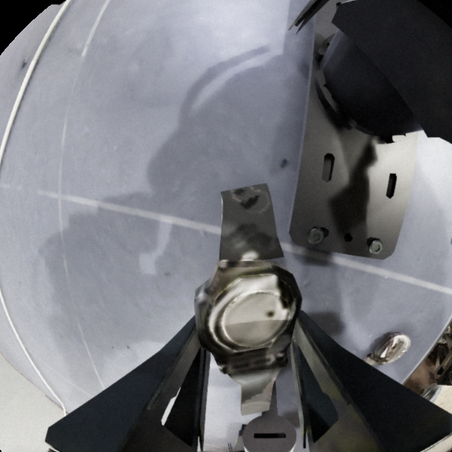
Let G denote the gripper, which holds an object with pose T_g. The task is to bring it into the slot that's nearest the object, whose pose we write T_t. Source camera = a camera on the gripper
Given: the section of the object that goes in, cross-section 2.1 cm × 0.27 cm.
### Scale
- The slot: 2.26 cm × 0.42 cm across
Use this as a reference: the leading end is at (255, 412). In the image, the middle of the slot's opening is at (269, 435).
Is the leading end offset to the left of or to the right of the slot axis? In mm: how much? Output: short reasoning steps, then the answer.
Leading end at (255, 412), slot at (269, 435)
Gap along the axis ≈ 7.3 mm
Pushed straight in, it lands at (255, 416)
Its miss has a component of 13.3 px to the left
Scale that way ≈ 1.39 px/mm
Offset = 13.3 / 1.39 = 9.6 mm
=> 9.6 mm left
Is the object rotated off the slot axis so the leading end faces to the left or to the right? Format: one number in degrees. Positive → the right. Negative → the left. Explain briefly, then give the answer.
Leading end at (255, 412)
50 mm back along its center line: (252, 373)
If it were straight, that would be at (252, 373)
The difference has a component of 0.5 px to the right
At about 1.77 px/mm, that's 0.5 / 1.77 = 0.3 mm
Its tail end leans asin(0.3 / 50) = 0° that way
=> 0
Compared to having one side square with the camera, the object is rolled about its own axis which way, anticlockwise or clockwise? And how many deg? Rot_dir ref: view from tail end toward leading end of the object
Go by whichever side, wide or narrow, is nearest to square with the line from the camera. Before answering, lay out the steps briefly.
Across its leading end, its midline runs from (241, 415) to (268, 409)
Square to the camera, that would run from (241, 413) to (269, 411)
So it's rolled about 11° anticlockwise
=> 11 degrees anticlockwise
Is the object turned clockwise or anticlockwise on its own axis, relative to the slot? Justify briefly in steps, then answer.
Across its leading end, its midline runs from (241, 415) to (268, 409)
Matched to the slot, that would run from (241, 412) to (269, 412)
So it's rolled about 17° anticlockwise
=> Anticlockwise
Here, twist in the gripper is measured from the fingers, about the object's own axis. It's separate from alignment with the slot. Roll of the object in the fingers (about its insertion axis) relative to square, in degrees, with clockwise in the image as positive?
-12°
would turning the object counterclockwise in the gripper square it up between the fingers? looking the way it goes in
no
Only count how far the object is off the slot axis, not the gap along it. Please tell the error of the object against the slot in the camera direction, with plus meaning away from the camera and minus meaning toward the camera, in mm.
+17.3 mm
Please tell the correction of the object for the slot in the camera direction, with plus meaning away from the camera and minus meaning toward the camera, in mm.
-17.3 mm
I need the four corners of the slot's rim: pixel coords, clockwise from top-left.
(253, 433), (285, 432), (285, 437), (253, 438)
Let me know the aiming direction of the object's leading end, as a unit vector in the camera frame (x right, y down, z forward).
[0.05, 0.93, 0.35]
